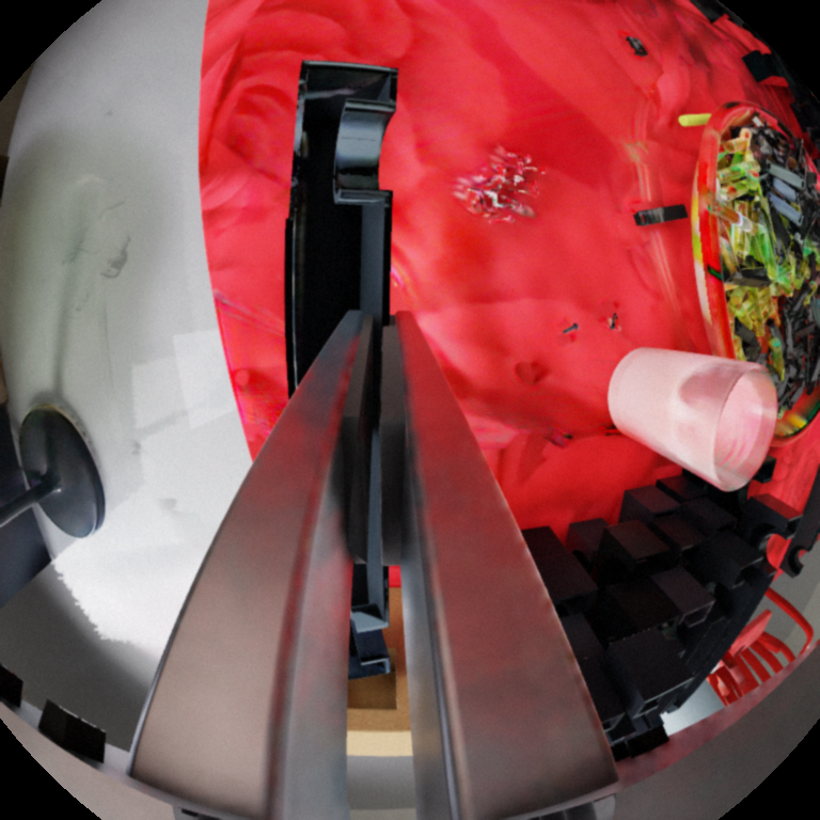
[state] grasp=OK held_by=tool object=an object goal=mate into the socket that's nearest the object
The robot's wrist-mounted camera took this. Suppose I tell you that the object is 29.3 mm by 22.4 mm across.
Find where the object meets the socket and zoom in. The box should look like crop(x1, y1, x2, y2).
crop(280, 600, 430, 750)
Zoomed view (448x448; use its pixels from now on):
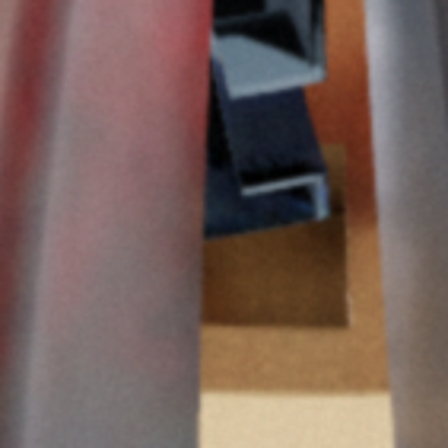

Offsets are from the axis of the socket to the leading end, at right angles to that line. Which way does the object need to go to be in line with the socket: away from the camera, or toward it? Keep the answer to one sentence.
It needs to go toward the camera.

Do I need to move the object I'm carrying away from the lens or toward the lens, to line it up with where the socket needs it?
I need to move it toward the lens.

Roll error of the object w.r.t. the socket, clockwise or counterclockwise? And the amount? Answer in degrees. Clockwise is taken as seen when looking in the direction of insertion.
Counterclockwise, 14.9 deg

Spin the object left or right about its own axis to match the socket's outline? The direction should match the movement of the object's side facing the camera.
Left

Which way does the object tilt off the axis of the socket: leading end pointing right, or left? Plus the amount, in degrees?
Right, 0.5 deg

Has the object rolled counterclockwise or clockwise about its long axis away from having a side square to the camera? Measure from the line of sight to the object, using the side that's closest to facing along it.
Counterclockwise

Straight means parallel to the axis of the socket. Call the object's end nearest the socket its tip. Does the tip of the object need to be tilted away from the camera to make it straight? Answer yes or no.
no
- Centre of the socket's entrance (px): (251, 230)
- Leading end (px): (227, 152)
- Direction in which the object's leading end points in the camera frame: [-0.03, 0.95, 0.31]
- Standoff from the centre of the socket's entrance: 12.0 mm
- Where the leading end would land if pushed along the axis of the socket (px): (233, 196)
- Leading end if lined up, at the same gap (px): (246, 186)
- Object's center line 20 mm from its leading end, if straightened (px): (217, 65)
